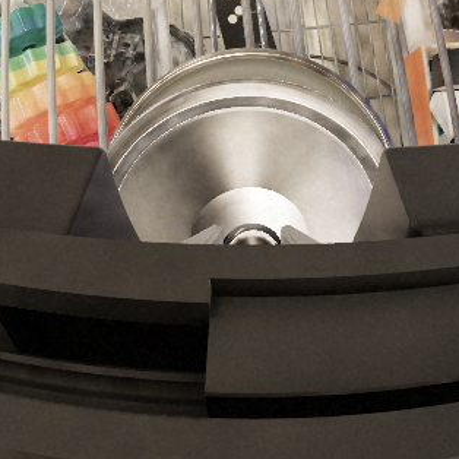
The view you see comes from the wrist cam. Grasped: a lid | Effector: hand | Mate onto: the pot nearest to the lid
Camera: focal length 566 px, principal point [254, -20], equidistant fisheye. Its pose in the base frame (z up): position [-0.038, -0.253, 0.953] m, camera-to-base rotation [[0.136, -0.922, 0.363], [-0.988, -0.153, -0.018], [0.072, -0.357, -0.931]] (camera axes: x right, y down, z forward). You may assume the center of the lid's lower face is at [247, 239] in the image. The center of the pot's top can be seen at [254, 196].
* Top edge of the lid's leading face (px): [251, 102]
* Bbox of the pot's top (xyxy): [100, 47, 403, 344]
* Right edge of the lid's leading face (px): [382, 232]
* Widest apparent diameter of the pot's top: 305 px
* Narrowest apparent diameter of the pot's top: 295 px
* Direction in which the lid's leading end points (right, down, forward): [-0.12, 0.13, 0.98]
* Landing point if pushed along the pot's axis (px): [245, 237]
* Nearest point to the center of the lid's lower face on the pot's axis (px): [256, 196]

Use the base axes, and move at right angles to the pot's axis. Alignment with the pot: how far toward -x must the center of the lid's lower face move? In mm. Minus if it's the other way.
-13.6

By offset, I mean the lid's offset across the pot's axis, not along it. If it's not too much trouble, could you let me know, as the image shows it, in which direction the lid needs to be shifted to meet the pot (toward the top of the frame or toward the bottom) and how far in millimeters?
Toward the top of the frame, 13.3 mm

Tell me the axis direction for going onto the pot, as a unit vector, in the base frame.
[0.00, 0.00, -1.00]

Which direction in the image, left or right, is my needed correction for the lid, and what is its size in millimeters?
Right, 2.8 mm

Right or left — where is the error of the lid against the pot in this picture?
Left

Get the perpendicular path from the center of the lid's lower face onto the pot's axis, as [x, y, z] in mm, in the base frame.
[13.6, -1.0, 0.0]

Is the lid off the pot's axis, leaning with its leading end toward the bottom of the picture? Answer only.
No

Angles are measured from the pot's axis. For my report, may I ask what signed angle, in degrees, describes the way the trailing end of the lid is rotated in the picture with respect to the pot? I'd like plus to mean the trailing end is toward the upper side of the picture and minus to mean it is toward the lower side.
-13°
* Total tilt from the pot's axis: 13 degrees
